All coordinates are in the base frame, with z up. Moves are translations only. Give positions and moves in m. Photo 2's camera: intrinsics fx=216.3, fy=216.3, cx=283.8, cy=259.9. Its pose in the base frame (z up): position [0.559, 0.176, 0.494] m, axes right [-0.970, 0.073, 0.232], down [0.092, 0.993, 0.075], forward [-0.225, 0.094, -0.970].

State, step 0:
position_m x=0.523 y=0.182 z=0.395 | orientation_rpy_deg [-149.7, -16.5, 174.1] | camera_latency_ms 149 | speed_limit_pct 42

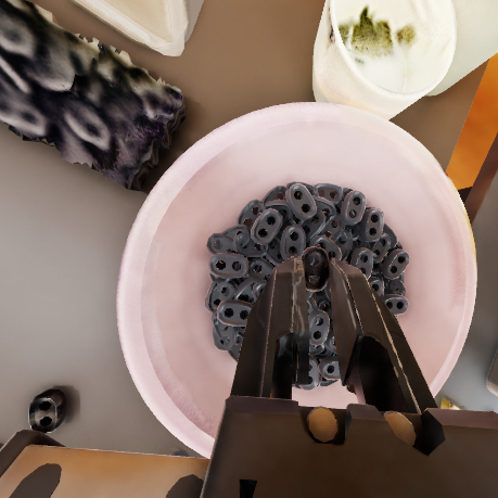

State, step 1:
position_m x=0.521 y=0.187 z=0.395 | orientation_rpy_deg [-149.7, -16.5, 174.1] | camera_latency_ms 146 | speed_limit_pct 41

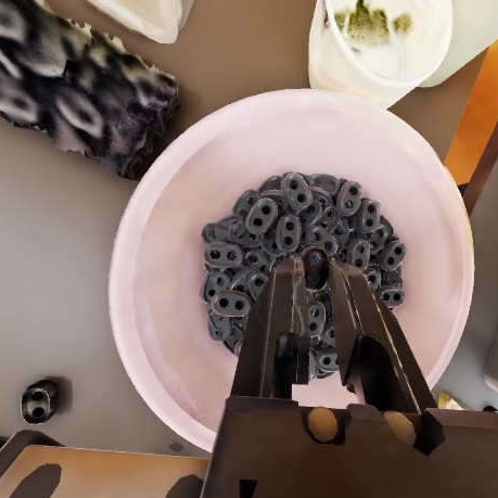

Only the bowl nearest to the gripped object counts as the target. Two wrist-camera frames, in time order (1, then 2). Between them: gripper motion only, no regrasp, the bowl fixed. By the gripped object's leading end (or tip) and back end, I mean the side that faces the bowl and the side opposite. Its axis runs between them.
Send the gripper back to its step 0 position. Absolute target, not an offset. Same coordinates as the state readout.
x=0.523 y=0.182 z=0.395
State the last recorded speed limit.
41%
